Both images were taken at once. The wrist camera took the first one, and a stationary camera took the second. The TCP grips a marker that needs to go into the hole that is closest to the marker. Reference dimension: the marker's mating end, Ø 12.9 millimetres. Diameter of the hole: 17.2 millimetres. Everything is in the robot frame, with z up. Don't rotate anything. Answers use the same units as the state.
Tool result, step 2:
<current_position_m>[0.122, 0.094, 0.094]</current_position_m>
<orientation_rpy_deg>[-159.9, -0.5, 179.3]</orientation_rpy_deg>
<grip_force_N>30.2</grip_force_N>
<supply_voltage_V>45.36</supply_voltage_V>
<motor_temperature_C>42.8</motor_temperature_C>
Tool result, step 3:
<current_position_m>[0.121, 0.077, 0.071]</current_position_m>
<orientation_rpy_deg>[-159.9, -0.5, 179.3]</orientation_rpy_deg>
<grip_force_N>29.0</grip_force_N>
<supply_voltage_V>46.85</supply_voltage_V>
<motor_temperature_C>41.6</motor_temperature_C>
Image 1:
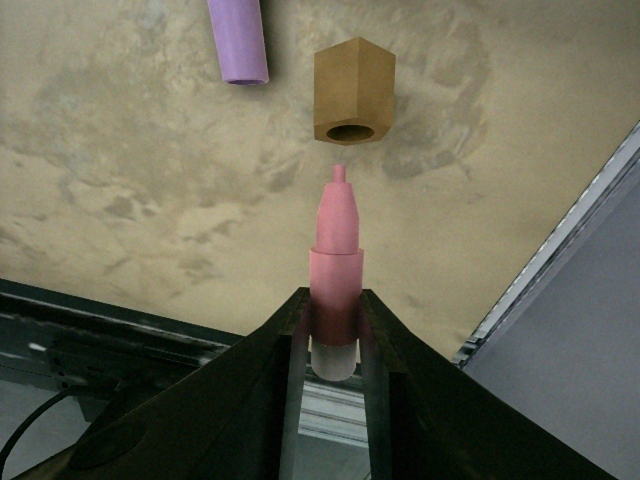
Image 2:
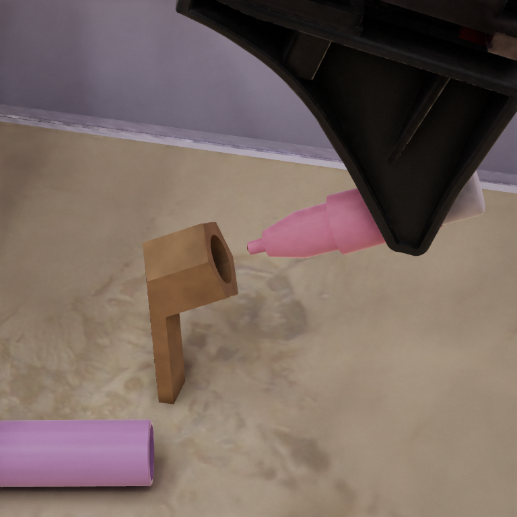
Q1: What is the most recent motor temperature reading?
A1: 41.6 C
